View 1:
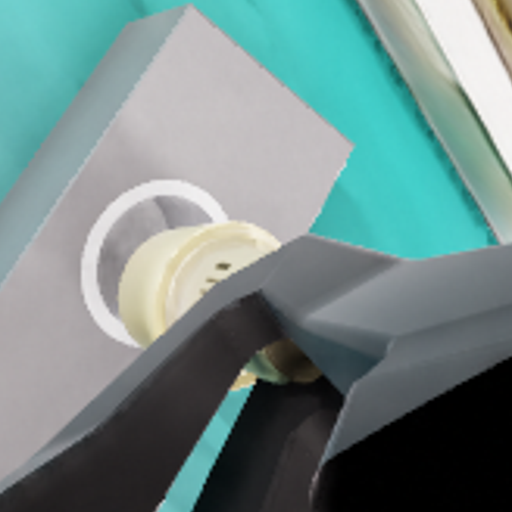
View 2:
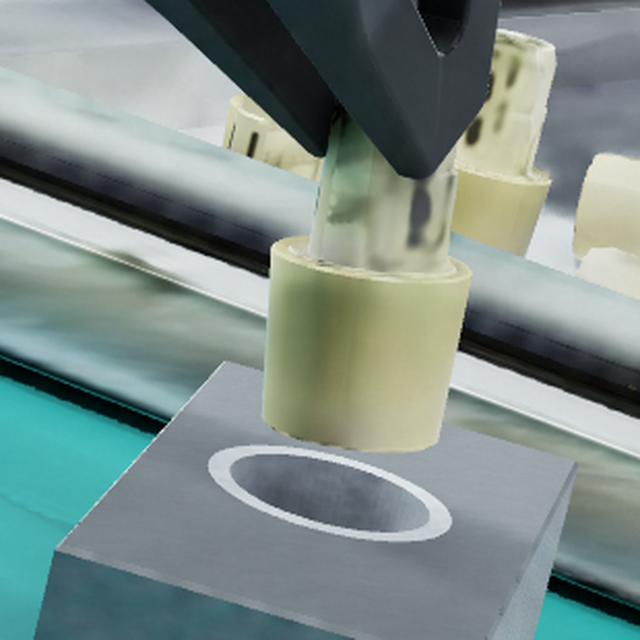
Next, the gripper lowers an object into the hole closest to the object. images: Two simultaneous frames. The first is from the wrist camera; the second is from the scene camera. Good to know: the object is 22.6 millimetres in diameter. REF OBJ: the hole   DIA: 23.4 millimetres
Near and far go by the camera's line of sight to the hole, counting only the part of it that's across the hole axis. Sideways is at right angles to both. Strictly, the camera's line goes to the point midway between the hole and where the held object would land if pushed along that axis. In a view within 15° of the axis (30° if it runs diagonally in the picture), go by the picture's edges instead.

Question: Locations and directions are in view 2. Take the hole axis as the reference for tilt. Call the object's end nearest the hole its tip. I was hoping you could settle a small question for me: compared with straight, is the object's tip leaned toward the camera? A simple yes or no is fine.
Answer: Yes
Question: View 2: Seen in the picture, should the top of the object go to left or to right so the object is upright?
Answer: right
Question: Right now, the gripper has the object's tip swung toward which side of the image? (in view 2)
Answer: Right
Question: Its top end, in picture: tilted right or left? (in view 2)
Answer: left
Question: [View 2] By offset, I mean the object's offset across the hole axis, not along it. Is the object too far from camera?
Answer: No
